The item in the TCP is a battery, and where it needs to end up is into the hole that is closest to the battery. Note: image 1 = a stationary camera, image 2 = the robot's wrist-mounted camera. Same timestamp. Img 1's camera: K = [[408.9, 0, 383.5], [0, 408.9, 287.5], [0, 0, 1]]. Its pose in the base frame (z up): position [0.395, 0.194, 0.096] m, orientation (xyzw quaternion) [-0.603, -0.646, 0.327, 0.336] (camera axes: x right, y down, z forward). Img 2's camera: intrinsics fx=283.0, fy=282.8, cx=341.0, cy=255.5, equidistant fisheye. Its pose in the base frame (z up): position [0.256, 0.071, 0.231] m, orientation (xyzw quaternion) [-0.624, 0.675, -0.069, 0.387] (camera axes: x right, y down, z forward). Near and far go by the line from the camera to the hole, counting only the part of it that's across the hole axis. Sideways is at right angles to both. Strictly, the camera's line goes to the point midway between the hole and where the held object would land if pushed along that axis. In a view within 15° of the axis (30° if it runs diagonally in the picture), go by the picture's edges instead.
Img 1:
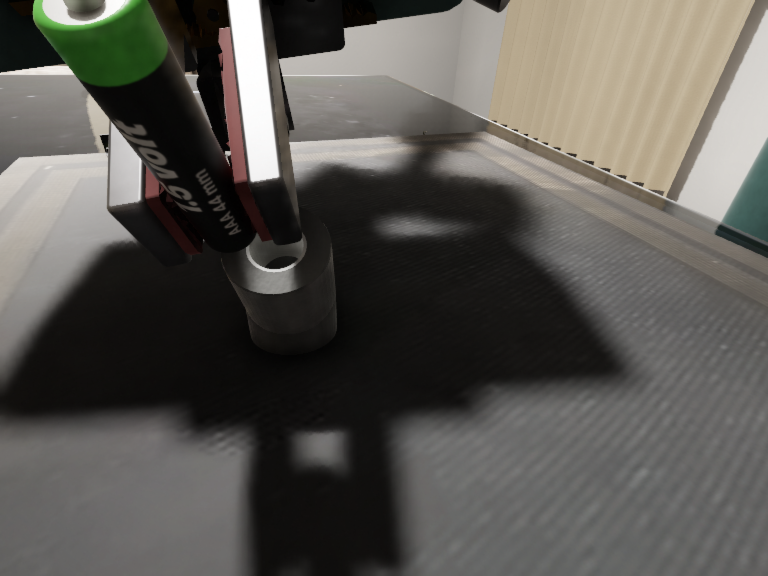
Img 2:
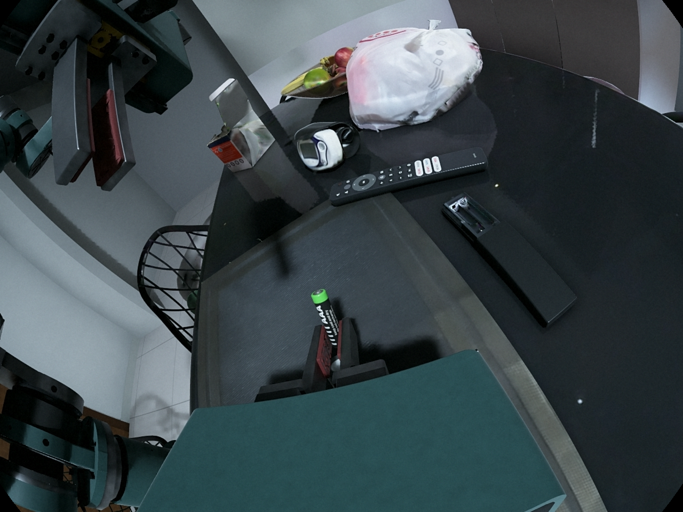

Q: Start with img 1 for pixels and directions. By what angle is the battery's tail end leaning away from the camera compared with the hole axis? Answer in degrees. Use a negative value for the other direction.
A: -4

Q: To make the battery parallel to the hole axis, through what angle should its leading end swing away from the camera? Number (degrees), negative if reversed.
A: -4

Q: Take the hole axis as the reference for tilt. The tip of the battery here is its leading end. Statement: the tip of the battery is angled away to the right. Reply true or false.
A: true

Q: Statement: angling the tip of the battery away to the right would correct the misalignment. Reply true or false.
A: false

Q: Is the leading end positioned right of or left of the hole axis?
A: Left

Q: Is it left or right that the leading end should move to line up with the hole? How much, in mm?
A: Right, 7.5 mm

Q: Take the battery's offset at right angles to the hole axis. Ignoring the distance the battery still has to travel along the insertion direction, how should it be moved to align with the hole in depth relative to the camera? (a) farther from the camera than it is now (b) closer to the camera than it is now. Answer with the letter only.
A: a
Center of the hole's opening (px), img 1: [276, 246]
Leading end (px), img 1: [231, 231]
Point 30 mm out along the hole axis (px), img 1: [246, 146]
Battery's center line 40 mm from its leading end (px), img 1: [105, 30]
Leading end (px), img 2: [339, 344]
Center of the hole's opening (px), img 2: [339, 364]
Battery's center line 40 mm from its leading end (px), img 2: [319, 296]
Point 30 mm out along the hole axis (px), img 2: [321, 334]
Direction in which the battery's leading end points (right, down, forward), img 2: [0.33, 0.91, 0.24]
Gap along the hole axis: 14.3 mm
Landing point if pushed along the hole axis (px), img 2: [347, 358]
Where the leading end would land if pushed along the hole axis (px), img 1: [248, 268]

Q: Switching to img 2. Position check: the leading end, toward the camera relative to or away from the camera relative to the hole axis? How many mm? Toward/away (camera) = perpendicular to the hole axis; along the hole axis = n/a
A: Away, 2.4 mm

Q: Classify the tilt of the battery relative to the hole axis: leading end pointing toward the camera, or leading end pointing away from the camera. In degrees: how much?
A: Toward, 3°
